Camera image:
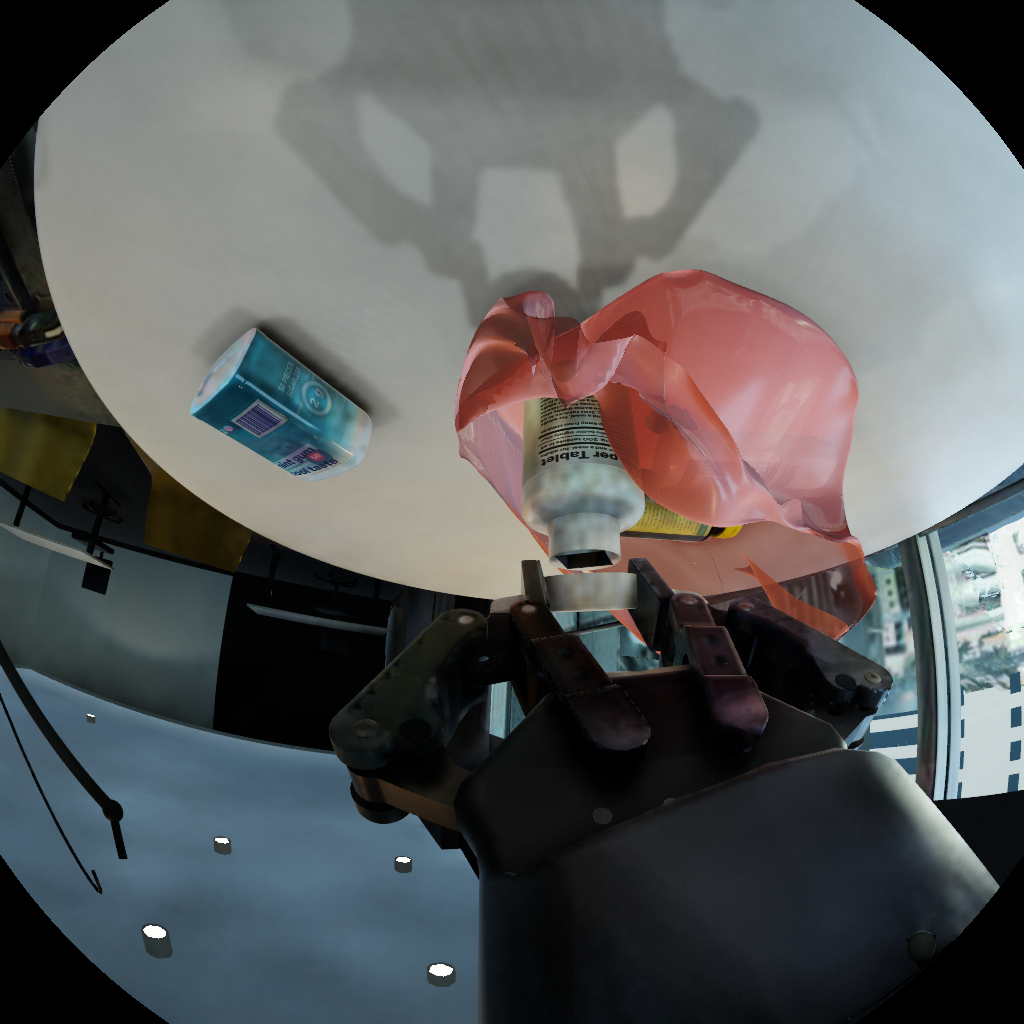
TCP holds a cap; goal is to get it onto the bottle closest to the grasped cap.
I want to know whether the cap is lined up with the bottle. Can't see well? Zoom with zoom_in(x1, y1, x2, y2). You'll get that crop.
zoom_in(510, 510, 650, 650)
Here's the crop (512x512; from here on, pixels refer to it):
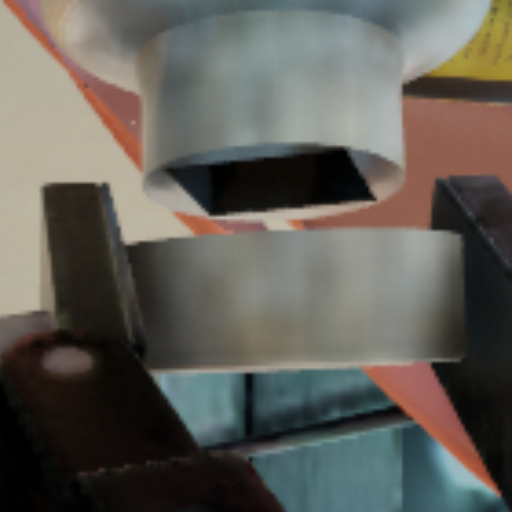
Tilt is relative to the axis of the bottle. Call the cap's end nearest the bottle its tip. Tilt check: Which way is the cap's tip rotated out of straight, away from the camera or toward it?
The tip is rotated 10° toward the camera.
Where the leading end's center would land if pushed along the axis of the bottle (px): (276, 151)
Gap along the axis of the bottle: 11 mm
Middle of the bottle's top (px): (274, 185)
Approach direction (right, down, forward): [0.03, -0.92, 0.40]
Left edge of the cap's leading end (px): (96, 255)
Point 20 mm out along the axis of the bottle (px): (278, 354)
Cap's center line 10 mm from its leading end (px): (282, 342)
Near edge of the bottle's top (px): (272, 143)
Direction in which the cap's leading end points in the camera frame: [-0.01, -0.97, 0.24]
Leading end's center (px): (278, 248)
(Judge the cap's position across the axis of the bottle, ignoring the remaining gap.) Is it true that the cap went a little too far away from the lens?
No
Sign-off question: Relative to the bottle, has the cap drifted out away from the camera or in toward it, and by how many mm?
In toward the camera, 13 mm
